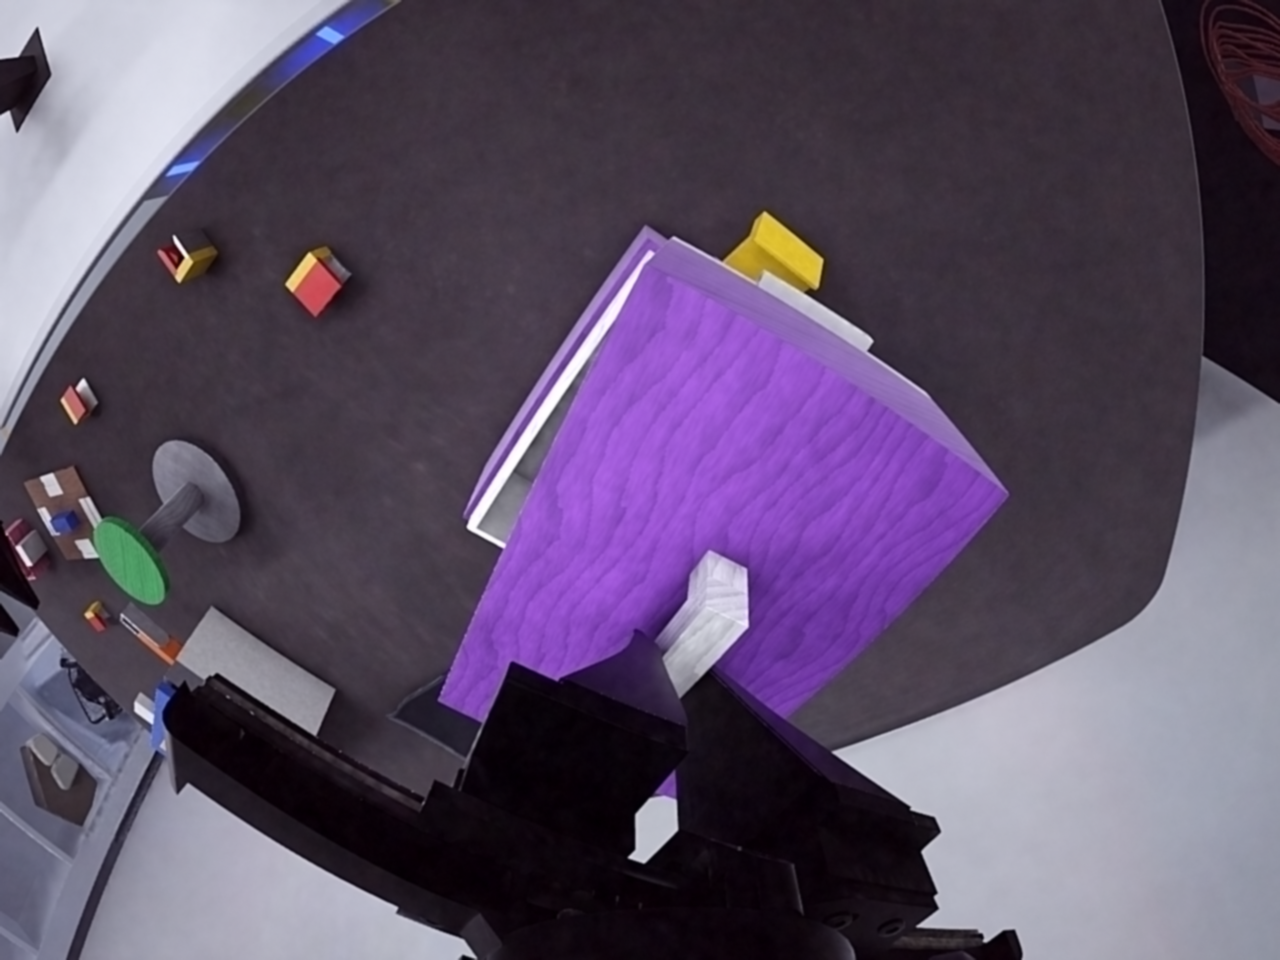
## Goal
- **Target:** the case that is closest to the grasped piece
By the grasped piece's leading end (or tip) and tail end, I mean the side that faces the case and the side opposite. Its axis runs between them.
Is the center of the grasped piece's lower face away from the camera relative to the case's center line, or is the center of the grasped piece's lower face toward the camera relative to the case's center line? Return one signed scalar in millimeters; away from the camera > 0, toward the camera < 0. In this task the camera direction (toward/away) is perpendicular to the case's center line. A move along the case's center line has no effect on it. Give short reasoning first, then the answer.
Leading end at [687, 501], case at [633, 462]
Gap along the axis ≈ 44.0 mm
Pushed straight on, it lands at [680, 448]
Its miss has a component of 10.6 px toward the camera
Scale that way ≈ 1.86 px/mm
Offset = 10.6 / 1.86 = 5.7 mm
Final answer: -5.7
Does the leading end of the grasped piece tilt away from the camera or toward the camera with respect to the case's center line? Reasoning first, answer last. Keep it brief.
Leading end at [687, 501]
50 mm back along its center line: [676, 579]
If it were straight, that would be at [697, 584]
The difference has a component of 5.4 px toward the camera
At about 2.25 px/mm, that's 5.4 / 2.25 = 2.4 mm
Its tail end leans asin(2.4 / 50) = 3° that way, so its leading end points away from the camera
Final answer: away
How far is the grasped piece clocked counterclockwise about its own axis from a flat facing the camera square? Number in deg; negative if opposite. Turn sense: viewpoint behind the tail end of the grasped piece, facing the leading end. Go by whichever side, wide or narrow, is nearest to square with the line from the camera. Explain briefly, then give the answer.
Across its leading end, its midline runs from [567, 438] to [796, 557]
Square to the camera, that would run from [556, 484] to [817, 517]
So it's rolled about 23° clockwise
Final answer: -23
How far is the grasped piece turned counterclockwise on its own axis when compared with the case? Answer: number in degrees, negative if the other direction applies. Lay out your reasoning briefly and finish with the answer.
Across its leading end, its midline runs from [567, 438] to [796, 557]
Matched to the case, that would run from [575, 424] to [785, 568]
So it's rolled about 8° counterclockwise
Final answer: 8
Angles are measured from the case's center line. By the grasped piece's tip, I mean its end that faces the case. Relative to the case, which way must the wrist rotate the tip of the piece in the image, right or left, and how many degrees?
Left, 8 degrees
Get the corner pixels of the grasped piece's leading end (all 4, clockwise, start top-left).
[680, 222], [933, 381], [687, 679], [495, 589]
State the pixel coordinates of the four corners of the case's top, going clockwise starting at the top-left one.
[650, 254], [827, 386], [622, 609], [466, 529]
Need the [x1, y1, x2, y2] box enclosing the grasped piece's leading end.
[495, 222, 933, 679]
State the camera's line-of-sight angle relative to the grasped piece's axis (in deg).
31
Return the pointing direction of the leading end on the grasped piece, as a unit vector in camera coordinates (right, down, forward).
[0.14, -0.48, 0.86]
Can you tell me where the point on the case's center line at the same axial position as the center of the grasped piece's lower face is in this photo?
[633, 515]
